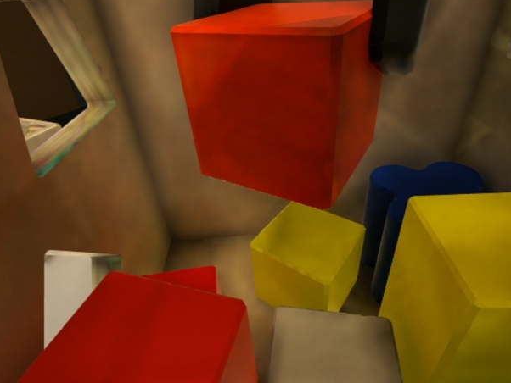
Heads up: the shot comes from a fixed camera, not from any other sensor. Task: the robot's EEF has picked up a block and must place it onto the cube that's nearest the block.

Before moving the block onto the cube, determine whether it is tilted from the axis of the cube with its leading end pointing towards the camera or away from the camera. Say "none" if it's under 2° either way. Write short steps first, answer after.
If it were straight, the block would be seen about 59° from end-on
It's seen about 59° from end-on
Its rear end leans 59 - 59 = 0°
So: none
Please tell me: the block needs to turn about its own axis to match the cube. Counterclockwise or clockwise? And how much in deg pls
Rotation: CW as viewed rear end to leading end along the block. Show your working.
Across its leading end, its midline runs from (236, 145) to (354, 172)
Matched to the cube, that would run from (239, 143) to (352, 176)
So it's rolled about 6° counterclockwise
So: Clockwise, 6°
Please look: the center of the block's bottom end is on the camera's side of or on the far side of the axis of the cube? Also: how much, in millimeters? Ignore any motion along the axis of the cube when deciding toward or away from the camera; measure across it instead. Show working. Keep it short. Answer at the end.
Leading end at (289, 157), cube at (308, 234)
Gap along the axis ≈ 39.6 mm
Pushed straight on, it lands at (291, 274)
Its miss has a component of 41.0 px towards the camera
Scale that way ≈ 2.44 px/mm
Offset = 41.0 / 2.44 = 16.8 mm
So: Camera's side, 16.8 mm
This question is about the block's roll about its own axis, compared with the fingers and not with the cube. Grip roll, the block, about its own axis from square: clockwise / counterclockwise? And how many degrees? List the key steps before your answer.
Across its leading end, its midline runs from (236, 145) to (354, 172)
Square in the fingers, that would run from (234, 147) to (355, 170)
So it's rolled about 4° clockwise
So: Clockwise, 4°
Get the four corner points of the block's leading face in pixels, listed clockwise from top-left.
(197, 175), (265, 122), (373, 141), (328, 215)
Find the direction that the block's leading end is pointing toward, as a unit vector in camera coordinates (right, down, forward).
[0.08, 0.82, 0.56]
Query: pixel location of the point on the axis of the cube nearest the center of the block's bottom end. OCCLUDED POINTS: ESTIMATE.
(311, 124)
